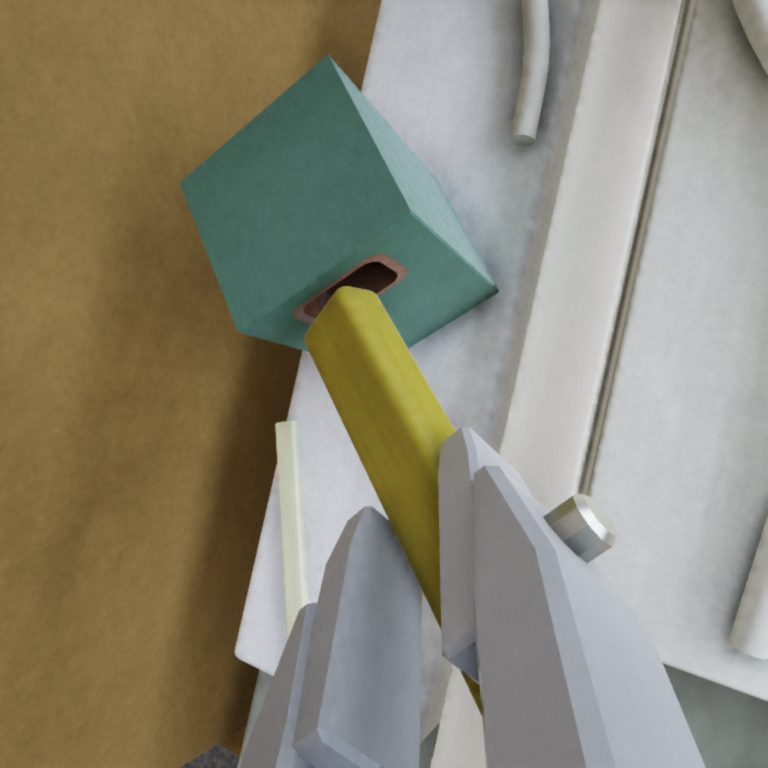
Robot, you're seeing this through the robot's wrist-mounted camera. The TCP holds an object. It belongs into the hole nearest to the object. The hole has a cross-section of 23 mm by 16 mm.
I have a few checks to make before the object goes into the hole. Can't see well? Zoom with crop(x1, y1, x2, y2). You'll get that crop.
crop(180, 220, 550, 590)
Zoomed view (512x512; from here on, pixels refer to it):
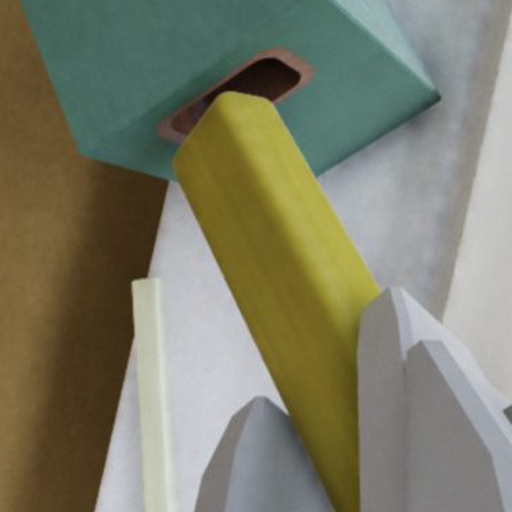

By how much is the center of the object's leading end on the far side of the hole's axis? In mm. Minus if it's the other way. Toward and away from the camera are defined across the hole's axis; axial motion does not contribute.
-7

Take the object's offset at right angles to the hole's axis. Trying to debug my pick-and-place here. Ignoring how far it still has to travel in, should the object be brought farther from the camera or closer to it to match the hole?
Farther

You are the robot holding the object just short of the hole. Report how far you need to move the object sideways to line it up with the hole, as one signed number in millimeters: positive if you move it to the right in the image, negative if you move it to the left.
+5 mm

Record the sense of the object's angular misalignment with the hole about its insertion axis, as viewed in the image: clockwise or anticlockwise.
anticlockwise

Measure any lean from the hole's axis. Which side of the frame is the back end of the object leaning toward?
Right

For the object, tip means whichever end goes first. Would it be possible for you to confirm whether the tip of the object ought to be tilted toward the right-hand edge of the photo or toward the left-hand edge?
It ought to be tilted toward the right-hand edge.

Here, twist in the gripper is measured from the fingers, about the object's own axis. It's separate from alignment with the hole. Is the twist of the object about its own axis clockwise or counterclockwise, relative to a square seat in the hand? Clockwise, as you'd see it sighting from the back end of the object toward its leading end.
Counterclockwise

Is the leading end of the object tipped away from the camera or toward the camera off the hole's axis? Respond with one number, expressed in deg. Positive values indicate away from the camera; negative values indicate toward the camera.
11

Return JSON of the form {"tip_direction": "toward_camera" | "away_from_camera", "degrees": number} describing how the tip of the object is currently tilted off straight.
{"tip_direction": "away_from_camera", "degrees": 11}
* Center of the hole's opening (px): (236, 101)
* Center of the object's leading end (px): (216, 127)
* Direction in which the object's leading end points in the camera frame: [-0.41, -0.78, 0.48]
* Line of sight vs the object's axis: 54°
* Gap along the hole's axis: 6 mm
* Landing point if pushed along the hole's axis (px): (203, 97)
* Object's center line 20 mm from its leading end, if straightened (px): (263, 230)
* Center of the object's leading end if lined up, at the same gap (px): (249, 129)
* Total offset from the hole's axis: 8 mm
